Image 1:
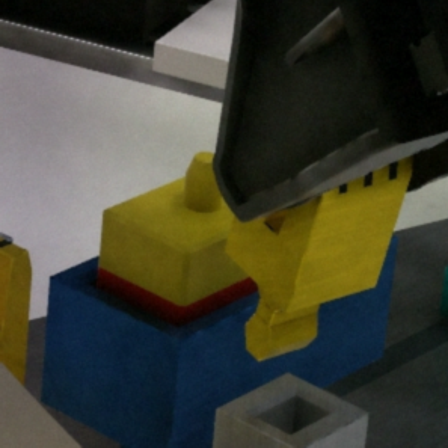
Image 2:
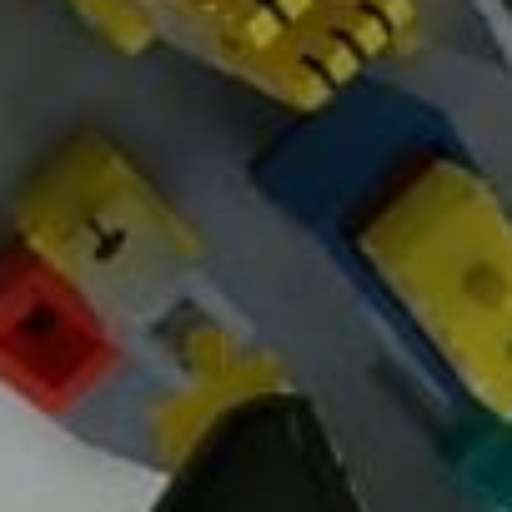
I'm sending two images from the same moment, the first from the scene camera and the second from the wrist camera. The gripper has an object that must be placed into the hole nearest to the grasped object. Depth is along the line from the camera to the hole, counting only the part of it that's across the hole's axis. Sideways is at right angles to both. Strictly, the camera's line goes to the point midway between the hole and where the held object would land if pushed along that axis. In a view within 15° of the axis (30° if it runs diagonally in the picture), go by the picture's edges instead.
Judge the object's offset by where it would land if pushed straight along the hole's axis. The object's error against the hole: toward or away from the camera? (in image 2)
Toward
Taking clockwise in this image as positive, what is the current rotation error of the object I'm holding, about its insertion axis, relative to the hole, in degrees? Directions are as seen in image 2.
+11°
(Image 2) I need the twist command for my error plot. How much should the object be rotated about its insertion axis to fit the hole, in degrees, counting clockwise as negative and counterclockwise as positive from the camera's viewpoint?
11°
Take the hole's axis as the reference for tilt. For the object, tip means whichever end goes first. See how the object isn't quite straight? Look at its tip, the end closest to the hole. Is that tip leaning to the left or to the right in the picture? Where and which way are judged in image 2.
Right
